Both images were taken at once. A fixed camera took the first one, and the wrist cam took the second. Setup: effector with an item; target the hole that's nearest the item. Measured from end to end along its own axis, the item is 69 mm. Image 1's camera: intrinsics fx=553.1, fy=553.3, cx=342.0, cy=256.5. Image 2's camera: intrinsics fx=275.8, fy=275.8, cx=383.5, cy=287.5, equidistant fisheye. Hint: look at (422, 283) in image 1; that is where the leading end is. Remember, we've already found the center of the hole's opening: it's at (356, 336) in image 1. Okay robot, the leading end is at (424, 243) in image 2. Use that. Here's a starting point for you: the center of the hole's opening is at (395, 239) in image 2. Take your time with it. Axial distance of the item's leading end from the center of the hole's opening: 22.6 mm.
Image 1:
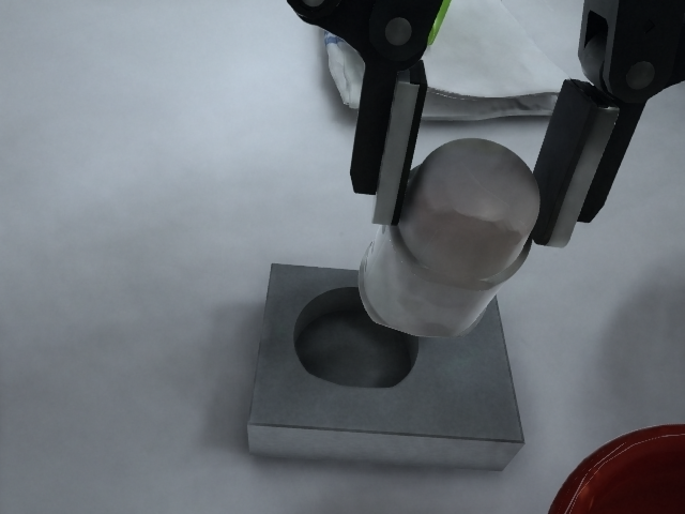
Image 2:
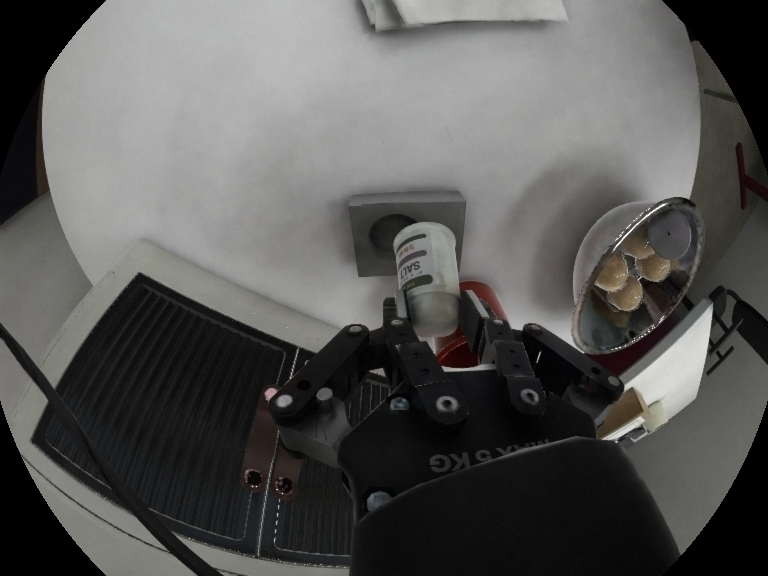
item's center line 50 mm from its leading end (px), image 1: (463, 223)
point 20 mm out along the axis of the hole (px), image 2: (396, 252)
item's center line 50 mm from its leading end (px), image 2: (432, 305)
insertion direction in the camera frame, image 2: [0.00, -0.62, 0.78]
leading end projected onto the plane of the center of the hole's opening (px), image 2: (420, 229)
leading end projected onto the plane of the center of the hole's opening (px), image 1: (410, 320)
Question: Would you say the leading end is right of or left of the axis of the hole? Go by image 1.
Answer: right
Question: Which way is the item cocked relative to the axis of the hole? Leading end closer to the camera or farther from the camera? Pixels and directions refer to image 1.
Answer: farther
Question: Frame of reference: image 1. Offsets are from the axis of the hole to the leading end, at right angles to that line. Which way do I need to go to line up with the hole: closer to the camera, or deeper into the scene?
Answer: Closer to the camera.
